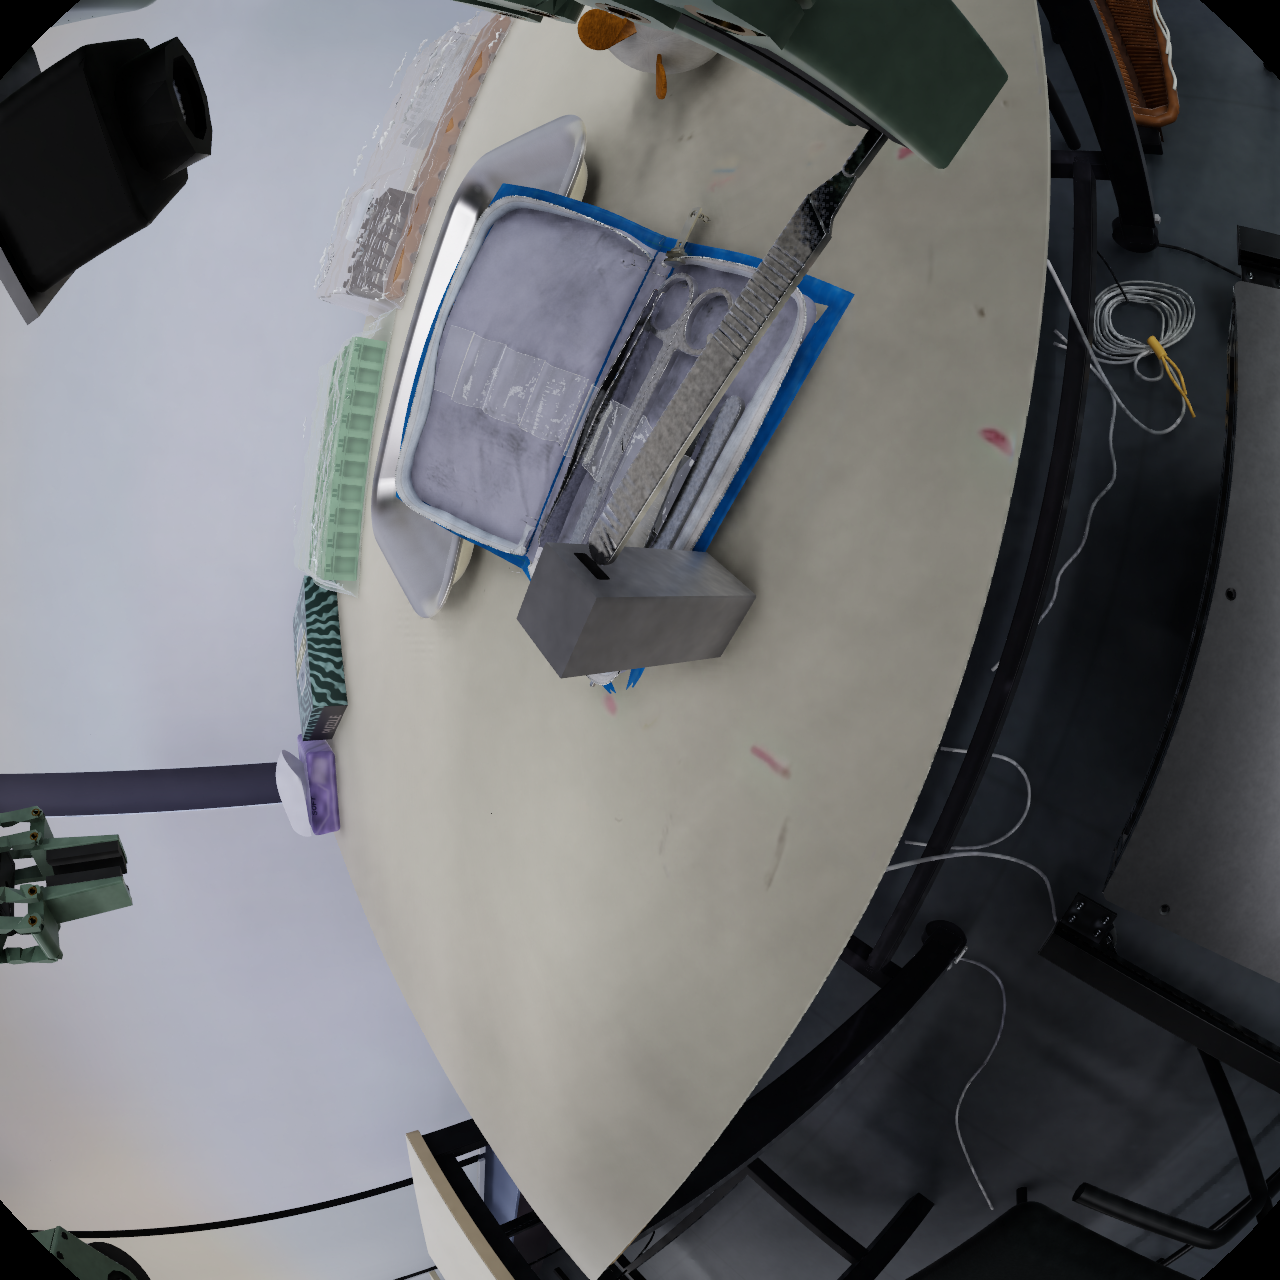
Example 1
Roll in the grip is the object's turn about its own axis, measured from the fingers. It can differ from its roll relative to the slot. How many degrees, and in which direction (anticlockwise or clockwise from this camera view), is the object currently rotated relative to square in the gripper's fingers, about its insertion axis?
8°, anticlockwise
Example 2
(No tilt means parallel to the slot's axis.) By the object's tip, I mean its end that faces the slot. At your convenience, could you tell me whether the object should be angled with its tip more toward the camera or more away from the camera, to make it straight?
Toward
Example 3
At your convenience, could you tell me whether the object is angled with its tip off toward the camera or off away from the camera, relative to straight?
Away
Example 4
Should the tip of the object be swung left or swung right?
It should be swung right.
